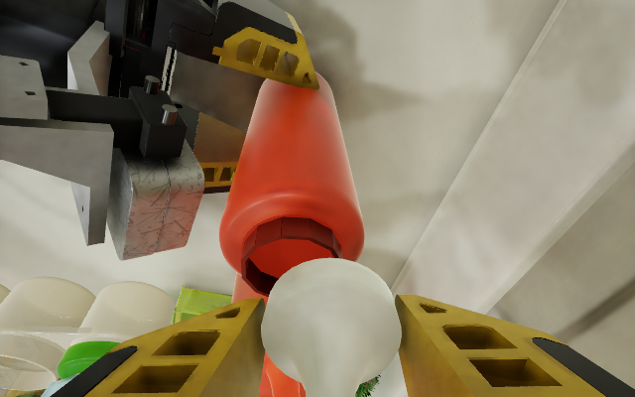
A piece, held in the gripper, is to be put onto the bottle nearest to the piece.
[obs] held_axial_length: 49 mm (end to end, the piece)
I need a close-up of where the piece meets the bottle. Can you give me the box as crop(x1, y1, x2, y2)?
crop(180, 117, 460, 397)
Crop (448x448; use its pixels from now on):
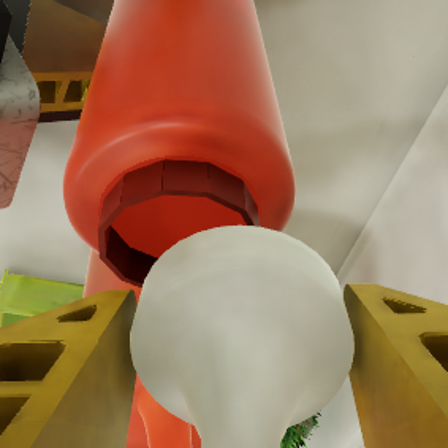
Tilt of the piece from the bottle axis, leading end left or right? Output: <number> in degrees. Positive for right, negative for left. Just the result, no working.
+4.9
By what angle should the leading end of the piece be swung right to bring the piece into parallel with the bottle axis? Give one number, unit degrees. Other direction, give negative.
-4.9
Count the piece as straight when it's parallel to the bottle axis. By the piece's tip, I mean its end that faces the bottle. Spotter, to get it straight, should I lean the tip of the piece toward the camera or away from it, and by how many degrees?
Toward the camera, 17.5°
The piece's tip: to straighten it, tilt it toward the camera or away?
Toward, by 17.5°.
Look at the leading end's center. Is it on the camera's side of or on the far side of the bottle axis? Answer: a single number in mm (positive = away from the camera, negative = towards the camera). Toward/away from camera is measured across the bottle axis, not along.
+5.4
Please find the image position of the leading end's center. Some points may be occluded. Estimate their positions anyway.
(240, 308)
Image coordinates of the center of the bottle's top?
(179, 248)
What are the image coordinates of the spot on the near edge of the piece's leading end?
(242, 221)
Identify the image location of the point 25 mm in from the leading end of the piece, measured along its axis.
(240, 423)
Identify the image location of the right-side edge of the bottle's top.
(261, 244)
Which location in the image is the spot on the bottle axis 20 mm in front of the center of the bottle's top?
(178, 338)
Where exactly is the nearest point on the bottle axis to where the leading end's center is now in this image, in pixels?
(178, 296)
